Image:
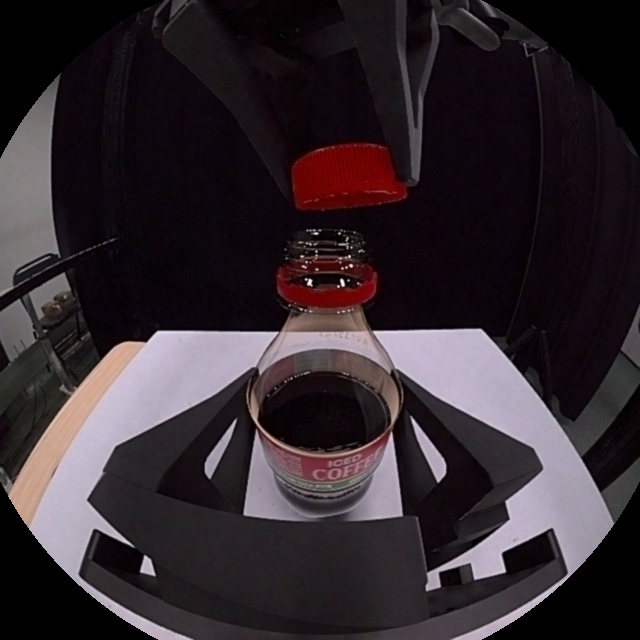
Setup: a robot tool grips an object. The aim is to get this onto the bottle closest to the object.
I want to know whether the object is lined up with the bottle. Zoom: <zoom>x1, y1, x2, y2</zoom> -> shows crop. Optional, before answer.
<zoom>190, 80, 430, 320</zoom>
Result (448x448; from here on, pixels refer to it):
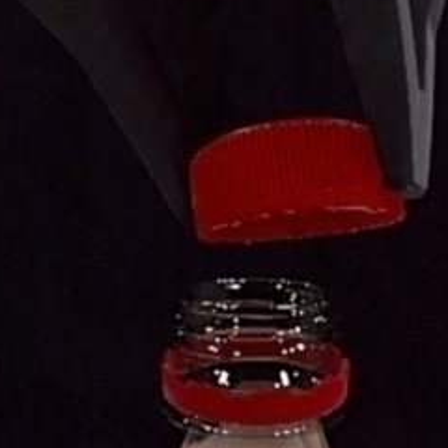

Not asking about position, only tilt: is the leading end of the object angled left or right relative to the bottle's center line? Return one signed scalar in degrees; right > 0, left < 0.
8

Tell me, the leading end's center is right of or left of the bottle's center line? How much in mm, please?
right, 7 mm

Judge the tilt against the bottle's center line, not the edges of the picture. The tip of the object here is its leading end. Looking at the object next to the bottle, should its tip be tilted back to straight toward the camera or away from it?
Its tip should be tilted back away from the camera.

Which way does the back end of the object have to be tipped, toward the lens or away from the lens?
Toward the lens
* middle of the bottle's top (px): [256, 289]
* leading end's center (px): [301, 229]
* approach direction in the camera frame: [0.00, 0.87, 0.49]
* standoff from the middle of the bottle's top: 10 mm
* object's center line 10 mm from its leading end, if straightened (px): [303, 162]
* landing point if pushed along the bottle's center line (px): [299, 293]
